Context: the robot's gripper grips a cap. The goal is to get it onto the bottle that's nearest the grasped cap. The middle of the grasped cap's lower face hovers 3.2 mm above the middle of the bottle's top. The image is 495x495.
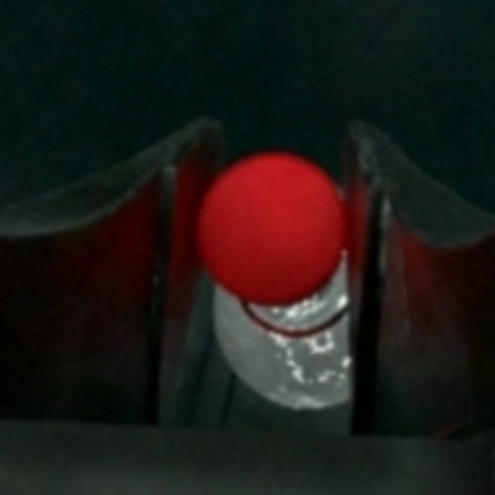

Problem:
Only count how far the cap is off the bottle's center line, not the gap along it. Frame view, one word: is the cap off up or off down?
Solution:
up
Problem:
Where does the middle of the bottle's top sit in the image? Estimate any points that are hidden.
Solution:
[293, 259]
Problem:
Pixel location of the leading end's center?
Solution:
[277, 234]
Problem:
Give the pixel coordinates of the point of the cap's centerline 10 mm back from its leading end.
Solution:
[273, 228]
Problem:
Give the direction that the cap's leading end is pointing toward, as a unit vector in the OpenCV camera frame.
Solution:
[0.01, 0.31, 0.95]
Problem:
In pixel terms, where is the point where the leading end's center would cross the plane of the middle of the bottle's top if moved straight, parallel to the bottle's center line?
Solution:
[278, 237]
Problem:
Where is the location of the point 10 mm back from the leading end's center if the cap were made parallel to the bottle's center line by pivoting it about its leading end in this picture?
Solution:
[272, 222]
